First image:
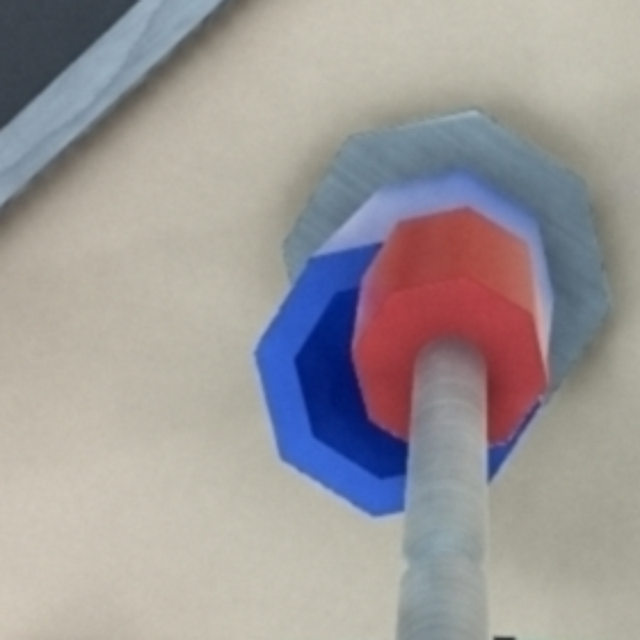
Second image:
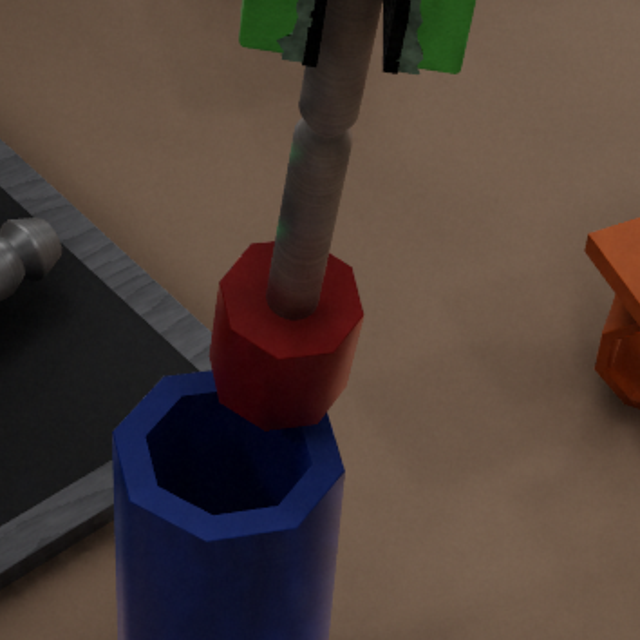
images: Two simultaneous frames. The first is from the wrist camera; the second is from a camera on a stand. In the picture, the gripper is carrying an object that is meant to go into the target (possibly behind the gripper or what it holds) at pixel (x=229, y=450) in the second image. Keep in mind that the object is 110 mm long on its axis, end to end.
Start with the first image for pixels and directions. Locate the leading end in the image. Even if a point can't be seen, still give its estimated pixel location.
(452, 292)
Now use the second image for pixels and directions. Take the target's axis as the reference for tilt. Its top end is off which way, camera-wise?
Toward the camera.
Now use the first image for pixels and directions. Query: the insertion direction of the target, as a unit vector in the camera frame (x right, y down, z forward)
[0.05, -0.27, 0.96]
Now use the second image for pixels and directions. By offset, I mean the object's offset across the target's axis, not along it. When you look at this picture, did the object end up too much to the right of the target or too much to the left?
right
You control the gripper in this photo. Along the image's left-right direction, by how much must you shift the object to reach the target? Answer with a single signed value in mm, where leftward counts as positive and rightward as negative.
+6 mm
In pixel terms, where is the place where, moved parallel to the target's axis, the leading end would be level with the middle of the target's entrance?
(276, 395)
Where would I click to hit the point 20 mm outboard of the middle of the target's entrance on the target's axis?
(232, 356)
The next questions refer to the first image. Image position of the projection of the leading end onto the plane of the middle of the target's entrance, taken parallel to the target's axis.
(455, 285)
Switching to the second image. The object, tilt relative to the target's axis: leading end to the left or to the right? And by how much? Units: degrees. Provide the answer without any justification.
left, 3°
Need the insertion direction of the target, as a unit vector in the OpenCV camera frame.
[-0.19, 0.59, 0.78]
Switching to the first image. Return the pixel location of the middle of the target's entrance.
(397, 378)
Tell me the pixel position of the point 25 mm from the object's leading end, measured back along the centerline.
(449, 386)
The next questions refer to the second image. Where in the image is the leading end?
(277, 372)
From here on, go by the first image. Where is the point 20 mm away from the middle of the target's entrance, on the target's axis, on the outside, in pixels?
(378, 417)
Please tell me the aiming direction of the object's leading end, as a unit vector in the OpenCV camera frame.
[-0.01, -0.47, 0.88]
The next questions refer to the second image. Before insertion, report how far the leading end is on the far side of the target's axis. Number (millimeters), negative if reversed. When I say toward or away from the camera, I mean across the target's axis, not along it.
11
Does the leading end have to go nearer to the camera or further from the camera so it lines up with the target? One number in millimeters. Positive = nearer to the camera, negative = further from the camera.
11
